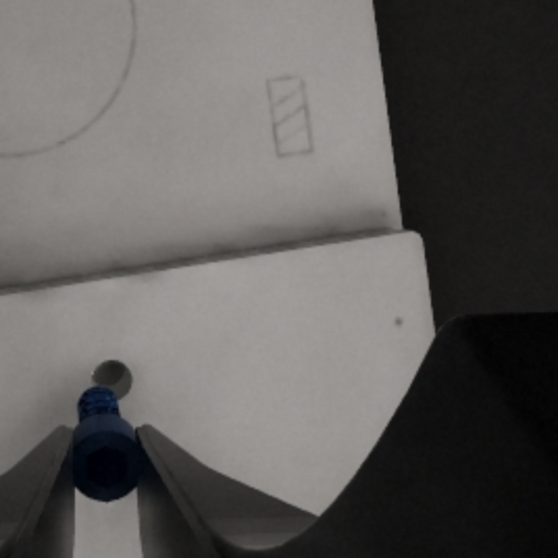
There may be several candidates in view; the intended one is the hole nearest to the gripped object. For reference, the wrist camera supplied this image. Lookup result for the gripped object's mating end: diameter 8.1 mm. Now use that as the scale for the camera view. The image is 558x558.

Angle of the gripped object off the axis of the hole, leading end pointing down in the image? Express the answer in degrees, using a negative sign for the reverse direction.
-7

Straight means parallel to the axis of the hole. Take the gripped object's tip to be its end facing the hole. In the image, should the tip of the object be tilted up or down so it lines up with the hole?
down

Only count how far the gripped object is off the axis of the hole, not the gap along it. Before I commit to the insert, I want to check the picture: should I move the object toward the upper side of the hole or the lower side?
Move it toward the upper side in the picture.

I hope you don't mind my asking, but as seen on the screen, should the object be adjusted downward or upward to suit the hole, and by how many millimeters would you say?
Upward, 1 mm

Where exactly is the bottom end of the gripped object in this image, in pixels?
(97, 404)

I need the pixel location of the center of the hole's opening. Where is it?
(111, 380)

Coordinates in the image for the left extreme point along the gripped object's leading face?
(77, 404)

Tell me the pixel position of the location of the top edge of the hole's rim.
(111, 360)

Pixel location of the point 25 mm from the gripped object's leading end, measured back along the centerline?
(105, 458)

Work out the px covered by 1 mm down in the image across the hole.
4.5

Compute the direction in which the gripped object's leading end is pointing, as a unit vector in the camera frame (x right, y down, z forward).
[-0.05, -0.14, 0.99]

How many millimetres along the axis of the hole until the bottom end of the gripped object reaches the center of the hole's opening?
Unclear when looking along the axis: about 3 to 21 mm. A look from the side would help.

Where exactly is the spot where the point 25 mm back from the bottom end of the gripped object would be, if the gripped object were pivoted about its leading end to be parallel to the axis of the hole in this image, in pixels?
(108, 442)

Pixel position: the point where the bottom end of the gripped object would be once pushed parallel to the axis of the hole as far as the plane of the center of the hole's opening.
(92, 387)
